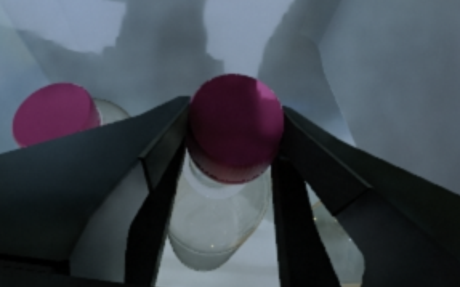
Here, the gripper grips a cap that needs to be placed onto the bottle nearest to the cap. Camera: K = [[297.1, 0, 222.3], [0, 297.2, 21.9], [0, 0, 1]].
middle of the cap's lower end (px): [231, 135]
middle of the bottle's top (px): [218, 149]
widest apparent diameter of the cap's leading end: 94 px
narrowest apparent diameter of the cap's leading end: 89 px
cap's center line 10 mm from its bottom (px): [234, 122]
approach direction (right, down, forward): [-0.08, 0.68, 0.73]
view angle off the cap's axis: 23°
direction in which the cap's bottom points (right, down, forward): [-0.09, 0.67, 0.74]
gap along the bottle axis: 28 mm
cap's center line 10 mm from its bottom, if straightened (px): [234, 122]
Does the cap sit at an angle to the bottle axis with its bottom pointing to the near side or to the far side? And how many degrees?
1° to the far side
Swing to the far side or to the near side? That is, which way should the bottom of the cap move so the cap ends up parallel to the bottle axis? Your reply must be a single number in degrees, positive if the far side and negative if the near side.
-1
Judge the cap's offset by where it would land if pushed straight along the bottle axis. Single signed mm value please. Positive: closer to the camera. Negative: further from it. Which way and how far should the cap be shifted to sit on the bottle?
-5
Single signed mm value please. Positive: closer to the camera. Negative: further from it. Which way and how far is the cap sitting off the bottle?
5
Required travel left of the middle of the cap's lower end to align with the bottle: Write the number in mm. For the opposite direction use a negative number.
3
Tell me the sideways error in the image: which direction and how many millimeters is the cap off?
Right, 3 mm
